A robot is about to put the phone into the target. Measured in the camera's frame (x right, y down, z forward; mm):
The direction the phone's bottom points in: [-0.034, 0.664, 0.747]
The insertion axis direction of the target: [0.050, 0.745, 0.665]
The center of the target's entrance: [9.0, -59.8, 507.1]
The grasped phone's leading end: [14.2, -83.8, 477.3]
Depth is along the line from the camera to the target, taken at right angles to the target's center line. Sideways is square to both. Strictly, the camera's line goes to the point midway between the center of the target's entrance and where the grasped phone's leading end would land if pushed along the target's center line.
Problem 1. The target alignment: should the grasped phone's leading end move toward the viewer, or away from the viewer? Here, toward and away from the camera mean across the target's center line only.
away
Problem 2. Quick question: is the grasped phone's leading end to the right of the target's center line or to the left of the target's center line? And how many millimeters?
right, 7.1 mm
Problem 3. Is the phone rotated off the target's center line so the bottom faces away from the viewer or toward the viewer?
away
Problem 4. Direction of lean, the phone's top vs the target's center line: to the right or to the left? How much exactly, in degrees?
right, 5 degrees
